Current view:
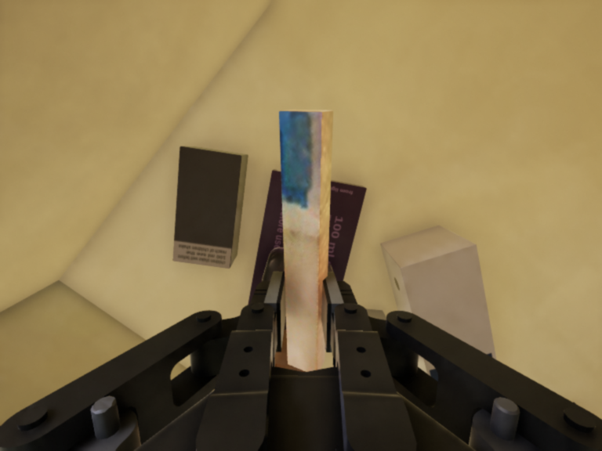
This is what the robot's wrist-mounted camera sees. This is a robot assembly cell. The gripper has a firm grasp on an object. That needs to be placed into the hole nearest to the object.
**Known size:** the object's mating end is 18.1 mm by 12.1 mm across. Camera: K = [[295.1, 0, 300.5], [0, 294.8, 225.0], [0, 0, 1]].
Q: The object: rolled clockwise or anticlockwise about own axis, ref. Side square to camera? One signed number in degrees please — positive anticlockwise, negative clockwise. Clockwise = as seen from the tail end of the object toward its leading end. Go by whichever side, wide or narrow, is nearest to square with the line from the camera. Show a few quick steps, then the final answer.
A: Across its leading end, its midline runs from (292, 356) to (321, 368)
Square to the camera, that would run from (290, 362) to (322, 362)
So it's rolled about 25° clockwise
Answer: -25
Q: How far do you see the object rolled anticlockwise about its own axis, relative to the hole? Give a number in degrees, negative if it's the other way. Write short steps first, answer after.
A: Across its leading end, its midline runs from (292, 356) to (321, 368)
Matched to the hole, that would run from (290, 362) to (322, 362)
So it's rolled about 26° clockwise
Answer: -26
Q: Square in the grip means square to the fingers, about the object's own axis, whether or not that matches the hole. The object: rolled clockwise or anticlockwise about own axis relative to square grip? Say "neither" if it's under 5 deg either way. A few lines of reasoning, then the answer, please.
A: Across its leading end, its midline runs from (292, 356) to (321, 368)
Square in the fingers, that would run from (290, 362) to (322, 362)
So it's rolled about 26° clockwise
Answer: Clockwise
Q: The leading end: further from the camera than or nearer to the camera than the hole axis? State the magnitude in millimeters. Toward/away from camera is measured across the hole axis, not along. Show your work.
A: Leading end at (306, 362), hole at (291, 375)
Gap along the axis ≈ 5.0 mm
Pushed straight in, it lands at (303, 369)
Its miss has a component of 9.8 px further from the camera
Scale that way ≈ 1.25 px/mm
Offset = 9.8 / 1.25 = 7.8 mm
Answer: 7.8 mm further
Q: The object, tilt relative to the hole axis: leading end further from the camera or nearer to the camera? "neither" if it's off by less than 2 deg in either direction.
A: Further
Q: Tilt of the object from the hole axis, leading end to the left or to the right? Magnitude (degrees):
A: 13 deg right
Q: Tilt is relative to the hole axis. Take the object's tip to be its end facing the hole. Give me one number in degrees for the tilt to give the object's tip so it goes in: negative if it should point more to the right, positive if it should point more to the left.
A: +13°
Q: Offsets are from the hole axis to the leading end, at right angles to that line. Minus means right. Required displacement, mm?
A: 5.6 mm
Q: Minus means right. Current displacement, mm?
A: -5.6 mm
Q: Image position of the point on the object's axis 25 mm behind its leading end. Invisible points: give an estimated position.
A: (306, 327)
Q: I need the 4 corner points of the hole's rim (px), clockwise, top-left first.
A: (275, 363), (307, 370), (308, 388), (273, 380)
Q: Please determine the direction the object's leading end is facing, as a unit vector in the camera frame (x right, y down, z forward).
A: [0.00, 0.92, 0.40]
